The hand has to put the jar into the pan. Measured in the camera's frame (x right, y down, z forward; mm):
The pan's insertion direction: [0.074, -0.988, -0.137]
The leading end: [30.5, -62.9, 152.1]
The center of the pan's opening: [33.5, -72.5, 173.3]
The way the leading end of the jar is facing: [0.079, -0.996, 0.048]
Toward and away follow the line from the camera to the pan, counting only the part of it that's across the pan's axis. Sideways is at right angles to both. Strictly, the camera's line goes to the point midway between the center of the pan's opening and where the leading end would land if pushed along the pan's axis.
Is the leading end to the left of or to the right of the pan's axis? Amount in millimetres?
1 mm right

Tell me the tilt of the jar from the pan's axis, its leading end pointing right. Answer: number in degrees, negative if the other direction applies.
-1

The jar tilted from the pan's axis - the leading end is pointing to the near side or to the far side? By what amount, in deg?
11° to the far side

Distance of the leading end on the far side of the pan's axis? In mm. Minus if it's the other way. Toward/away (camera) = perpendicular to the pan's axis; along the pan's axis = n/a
-22
